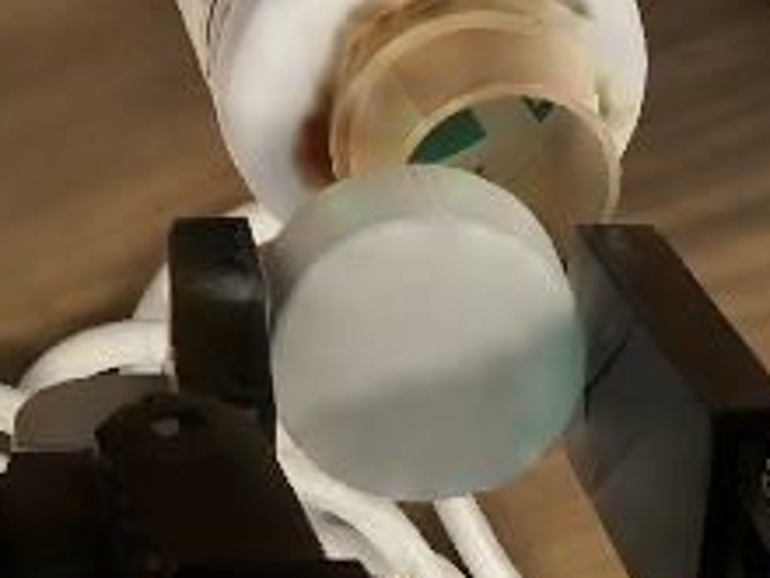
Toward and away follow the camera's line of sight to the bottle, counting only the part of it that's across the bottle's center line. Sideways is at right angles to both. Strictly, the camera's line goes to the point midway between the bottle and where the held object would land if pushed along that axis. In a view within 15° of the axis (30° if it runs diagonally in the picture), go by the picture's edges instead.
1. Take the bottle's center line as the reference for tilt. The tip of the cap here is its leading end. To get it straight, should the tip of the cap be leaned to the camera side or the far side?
Lean it 8° to the camera side.
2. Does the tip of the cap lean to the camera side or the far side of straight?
It leans to the far side, by 8°.
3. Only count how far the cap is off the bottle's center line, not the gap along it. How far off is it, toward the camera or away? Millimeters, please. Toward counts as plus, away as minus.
-3.7 mm
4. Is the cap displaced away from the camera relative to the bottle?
Yes
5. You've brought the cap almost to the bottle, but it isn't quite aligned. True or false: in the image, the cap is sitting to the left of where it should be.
True
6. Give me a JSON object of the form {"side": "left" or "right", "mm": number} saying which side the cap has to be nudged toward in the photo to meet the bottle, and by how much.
{"side": "right", "mm": 11.9}
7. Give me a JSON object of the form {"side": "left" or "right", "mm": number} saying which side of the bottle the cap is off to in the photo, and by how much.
{"side": "left", "mm": 11.9}
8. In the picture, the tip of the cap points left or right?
right
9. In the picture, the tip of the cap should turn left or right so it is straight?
left
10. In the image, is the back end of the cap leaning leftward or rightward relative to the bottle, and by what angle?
Leftward, 3°
